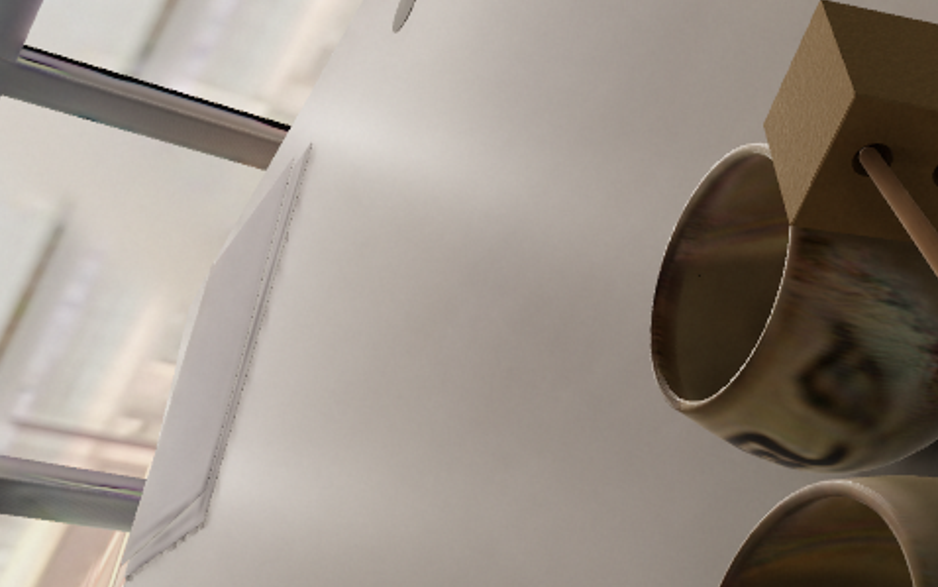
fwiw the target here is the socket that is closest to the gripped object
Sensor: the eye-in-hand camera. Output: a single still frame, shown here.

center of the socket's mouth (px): x=872, y=160
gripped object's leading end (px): x=865, y=151
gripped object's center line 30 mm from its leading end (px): x=931, y=245
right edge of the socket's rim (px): x=893, y=152
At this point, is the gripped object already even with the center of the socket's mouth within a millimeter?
yes
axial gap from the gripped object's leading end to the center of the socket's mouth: 0.4 mm
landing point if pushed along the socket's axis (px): x=864, y=150
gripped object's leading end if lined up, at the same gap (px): x=873, y=161
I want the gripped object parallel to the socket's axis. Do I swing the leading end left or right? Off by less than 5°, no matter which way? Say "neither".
right
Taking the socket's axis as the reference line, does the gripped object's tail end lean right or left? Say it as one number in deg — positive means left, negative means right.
-10
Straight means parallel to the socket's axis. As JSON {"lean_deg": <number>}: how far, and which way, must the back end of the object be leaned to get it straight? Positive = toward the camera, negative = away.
{"lean_deg": -4}
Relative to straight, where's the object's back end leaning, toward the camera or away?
It's leaning toward the camera.
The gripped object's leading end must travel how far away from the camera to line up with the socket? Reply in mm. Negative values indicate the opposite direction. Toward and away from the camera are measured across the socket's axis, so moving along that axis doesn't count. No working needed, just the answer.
3.2
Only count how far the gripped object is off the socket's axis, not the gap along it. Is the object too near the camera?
Yes
